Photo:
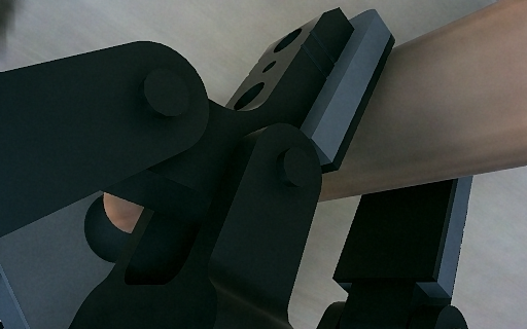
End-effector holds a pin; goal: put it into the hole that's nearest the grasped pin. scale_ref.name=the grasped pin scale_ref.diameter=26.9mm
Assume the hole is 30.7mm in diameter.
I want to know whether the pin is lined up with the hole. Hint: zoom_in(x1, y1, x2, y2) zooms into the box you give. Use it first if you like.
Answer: zoom_in(10, 129, 210, 329)
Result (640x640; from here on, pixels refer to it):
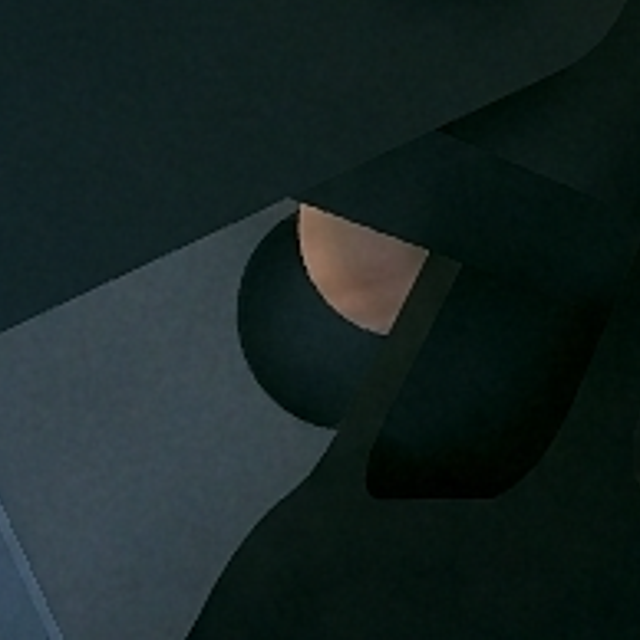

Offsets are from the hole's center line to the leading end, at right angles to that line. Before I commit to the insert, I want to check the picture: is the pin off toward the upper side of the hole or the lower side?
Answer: It's off toward the upper side in the picture.

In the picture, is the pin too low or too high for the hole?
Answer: It's too high in the picture.

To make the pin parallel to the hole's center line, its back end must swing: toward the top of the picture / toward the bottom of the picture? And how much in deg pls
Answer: 0.3 degrees up

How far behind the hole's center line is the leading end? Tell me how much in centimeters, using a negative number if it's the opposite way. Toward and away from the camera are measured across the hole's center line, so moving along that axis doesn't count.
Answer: 0.15

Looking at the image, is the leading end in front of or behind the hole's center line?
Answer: Behind

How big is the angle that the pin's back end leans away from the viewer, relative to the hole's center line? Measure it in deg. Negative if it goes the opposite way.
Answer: -5.6

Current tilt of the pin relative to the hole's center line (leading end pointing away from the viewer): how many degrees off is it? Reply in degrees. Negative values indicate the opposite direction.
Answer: 5.6
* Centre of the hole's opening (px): (350, 312)
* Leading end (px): (398, 231)
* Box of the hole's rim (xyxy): [236, 200, 451, 430]
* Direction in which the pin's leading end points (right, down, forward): [-0.64, 0.19, 0.74]
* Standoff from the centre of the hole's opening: 1.41 cm
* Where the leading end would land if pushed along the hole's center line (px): (344, 248)
